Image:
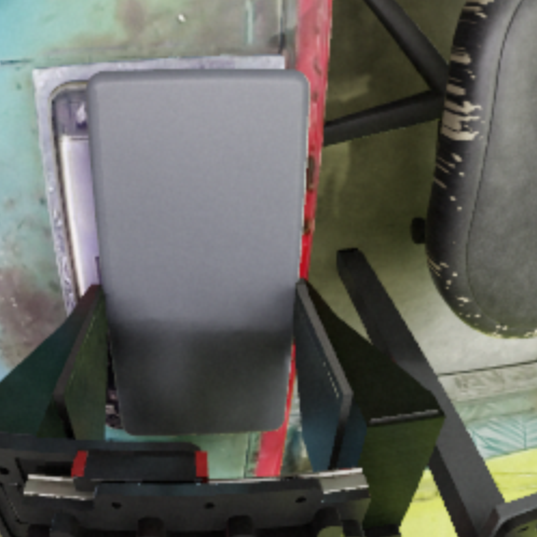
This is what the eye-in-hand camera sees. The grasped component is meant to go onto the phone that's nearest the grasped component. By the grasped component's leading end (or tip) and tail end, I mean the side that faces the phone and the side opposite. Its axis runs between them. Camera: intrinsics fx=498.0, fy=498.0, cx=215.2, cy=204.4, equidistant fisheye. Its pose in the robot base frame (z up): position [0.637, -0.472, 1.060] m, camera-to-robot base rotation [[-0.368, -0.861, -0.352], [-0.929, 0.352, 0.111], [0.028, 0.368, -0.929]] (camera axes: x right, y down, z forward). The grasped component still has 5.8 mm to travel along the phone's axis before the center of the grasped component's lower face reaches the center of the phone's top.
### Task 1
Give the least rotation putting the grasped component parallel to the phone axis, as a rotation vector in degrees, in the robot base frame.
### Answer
[-1, -1, 0]
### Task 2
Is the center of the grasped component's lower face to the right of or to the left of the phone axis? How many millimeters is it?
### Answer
16.0 mm right
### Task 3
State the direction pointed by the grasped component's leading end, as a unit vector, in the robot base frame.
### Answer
[-0.01, 0.03, -1.00]
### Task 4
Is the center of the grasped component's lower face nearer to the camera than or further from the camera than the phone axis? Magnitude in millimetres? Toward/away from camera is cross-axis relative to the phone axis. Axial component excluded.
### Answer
8.6 mm further
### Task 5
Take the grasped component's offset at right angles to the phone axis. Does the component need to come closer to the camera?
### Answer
Yes.
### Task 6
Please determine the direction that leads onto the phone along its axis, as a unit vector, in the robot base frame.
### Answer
[0.00, 0.00, -1.00]
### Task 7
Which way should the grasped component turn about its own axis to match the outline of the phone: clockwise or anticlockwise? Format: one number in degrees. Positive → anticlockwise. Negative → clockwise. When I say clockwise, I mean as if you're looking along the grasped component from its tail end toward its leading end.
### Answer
+1
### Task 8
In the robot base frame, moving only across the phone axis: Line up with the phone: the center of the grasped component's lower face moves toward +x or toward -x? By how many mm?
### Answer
15.0 mm +x
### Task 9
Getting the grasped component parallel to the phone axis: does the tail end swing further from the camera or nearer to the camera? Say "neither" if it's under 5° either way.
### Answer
neither
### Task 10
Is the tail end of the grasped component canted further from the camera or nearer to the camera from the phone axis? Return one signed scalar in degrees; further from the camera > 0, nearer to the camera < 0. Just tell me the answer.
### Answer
-1
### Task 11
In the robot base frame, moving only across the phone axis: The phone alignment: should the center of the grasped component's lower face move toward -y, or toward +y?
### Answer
+y
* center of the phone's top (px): [159, 254]
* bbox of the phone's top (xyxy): [56, 131, 250, 351]
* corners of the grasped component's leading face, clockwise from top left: [85, 71], [310, 69], [284, 429], [123, 433]
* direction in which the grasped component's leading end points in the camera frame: [-0.05, -0.35, 0.94]
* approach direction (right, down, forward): [-0.03, -0.37, 0.93]
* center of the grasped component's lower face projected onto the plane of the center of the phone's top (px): [200, 278]
